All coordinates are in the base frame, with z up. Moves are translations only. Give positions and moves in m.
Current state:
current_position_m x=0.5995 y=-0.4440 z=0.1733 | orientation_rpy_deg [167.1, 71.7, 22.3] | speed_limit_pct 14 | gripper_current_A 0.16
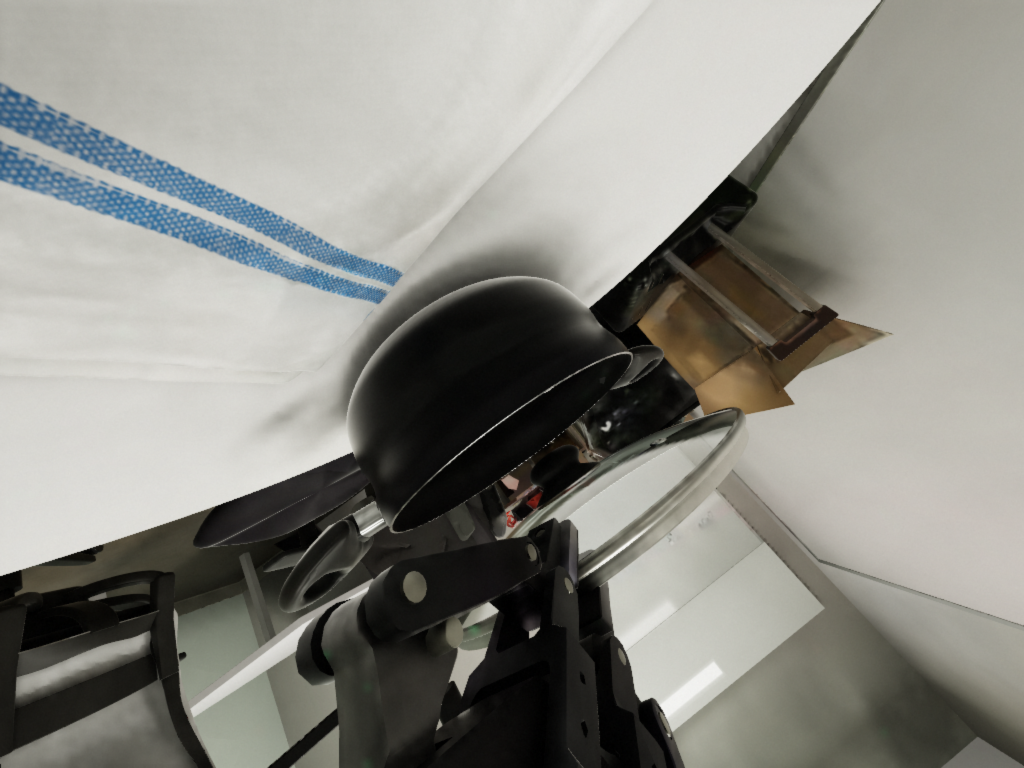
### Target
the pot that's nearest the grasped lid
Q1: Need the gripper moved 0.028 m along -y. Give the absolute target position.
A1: x=0.5995 y=-0.4720 z=0.1733
